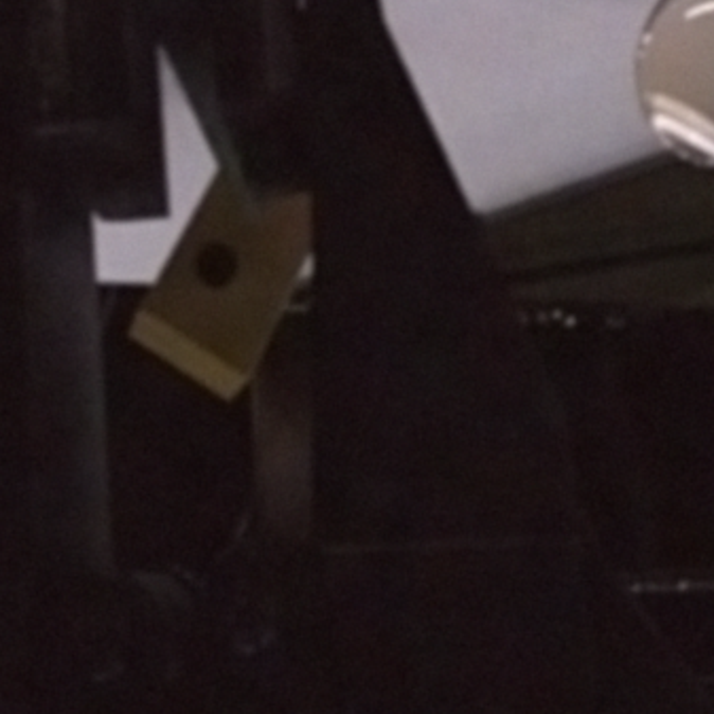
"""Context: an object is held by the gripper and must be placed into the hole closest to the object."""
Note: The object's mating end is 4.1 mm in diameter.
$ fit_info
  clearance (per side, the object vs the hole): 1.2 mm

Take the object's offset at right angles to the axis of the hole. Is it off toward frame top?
Yes
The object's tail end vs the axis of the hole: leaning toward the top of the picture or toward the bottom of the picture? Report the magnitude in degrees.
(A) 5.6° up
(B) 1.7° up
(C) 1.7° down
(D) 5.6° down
D
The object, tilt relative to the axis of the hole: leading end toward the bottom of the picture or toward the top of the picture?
Up
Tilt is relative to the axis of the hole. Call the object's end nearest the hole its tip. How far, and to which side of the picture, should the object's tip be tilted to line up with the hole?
10.3° to the left
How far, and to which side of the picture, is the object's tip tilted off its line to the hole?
10.3° to the right
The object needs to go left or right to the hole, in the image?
Left
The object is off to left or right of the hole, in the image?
Right
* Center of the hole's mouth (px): (216, 264)
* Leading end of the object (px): (253, 212)
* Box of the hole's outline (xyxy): [194, 241, 238, 288]
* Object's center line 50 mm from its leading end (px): (235, 157)
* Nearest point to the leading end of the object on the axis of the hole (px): (217, 262)
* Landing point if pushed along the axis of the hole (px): (252, 214)
